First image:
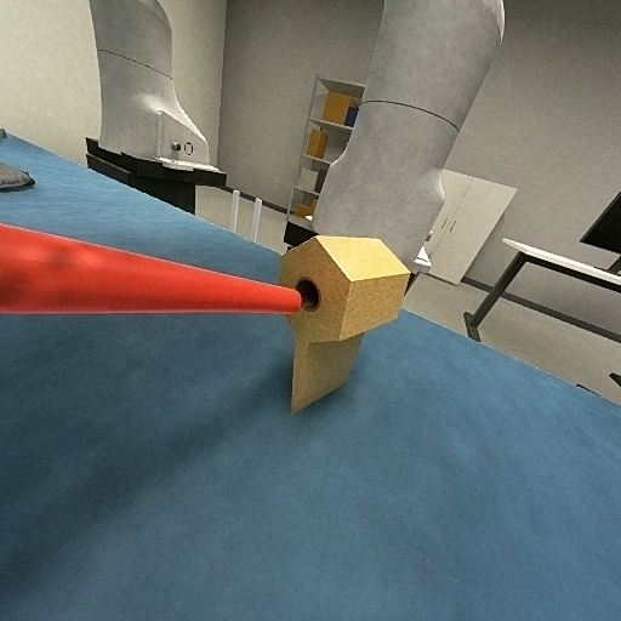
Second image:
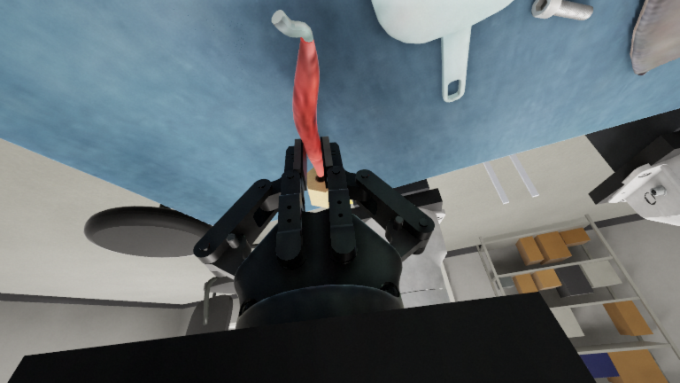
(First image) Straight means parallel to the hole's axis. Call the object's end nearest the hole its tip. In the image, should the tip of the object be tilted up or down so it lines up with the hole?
up
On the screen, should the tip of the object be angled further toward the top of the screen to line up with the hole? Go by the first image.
Yes
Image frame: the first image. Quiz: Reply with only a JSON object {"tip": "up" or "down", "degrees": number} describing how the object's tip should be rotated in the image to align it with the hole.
{"tip": "up", "degrees": 12}
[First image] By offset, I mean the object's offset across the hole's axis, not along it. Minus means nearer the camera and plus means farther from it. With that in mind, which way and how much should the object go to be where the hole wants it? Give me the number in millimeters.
-1.0 mm
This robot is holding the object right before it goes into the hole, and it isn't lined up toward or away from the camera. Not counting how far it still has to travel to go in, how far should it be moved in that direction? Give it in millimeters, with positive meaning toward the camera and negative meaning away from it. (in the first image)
+1.0 mm
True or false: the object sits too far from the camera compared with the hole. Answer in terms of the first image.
True
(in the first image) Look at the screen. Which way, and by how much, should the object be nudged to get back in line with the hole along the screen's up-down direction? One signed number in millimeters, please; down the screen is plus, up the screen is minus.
-1.5 mm
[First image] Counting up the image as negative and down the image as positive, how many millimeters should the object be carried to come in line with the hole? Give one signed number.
-1.5 mm
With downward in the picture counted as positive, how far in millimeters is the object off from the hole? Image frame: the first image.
+1.5 mm
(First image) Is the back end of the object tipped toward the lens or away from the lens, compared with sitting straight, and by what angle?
Toward the lens, 10°
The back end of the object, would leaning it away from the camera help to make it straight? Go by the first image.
Yes
